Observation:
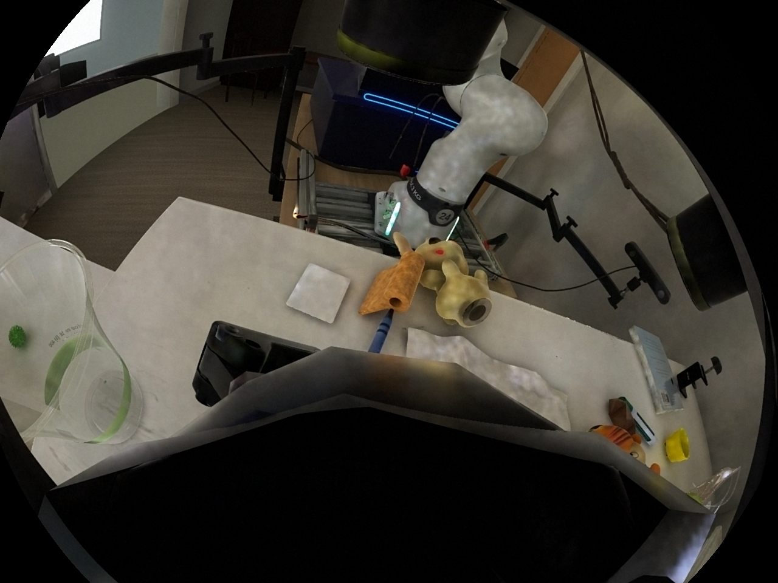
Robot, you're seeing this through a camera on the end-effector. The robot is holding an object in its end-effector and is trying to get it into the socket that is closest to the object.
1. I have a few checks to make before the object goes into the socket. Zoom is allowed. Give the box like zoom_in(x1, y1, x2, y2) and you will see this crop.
zoom_in(340, 260, 440, 360)
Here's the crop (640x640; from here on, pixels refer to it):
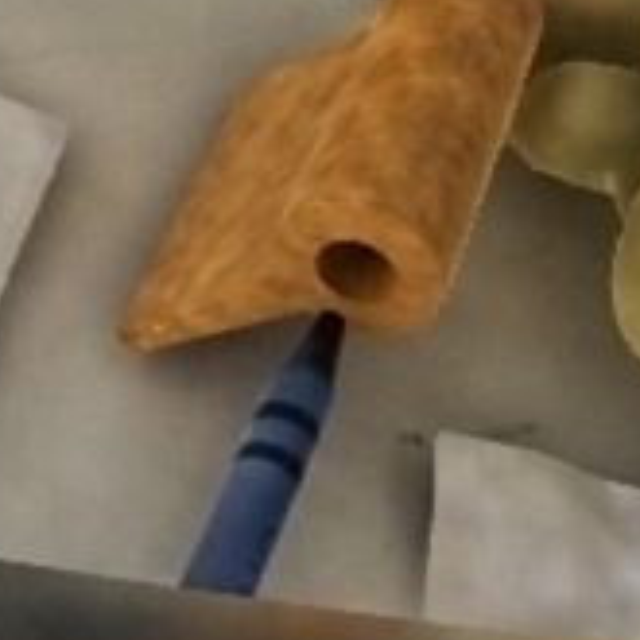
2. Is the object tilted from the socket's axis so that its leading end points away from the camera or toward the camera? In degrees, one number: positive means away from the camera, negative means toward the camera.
0
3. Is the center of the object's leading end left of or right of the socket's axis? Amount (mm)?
left, 0.5 mm
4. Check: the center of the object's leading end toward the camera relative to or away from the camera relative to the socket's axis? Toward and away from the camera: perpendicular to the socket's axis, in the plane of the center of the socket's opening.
away
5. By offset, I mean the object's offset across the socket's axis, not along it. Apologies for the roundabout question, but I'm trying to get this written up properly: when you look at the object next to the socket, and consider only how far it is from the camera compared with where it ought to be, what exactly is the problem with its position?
It's too far from the camera
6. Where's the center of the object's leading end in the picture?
[333, 318]
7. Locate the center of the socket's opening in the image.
[356, 272]
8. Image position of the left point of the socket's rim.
[316, 255]
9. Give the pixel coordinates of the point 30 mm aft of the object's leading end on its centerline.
[250, 512]
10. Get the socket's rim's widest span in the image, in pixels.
87 px
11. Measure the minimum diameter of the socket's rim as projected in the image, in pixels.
58 px
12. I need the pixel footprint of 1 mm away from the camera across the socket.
5.7
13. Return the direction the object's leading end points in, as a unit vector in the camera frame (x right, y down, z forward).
[0.31, -0.66, 0.68]
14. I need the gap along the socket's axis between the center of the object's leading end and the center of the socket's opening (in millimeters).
2.2 mm
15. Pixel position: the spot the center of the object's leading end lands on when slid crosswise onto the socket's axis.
[351, 285]
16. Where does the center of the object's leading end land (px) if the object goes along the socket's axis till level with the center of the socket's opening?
[338, 304]
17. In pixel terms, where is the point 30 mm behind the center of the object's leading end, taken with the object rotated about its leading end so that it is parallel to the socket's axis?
[251, 512]
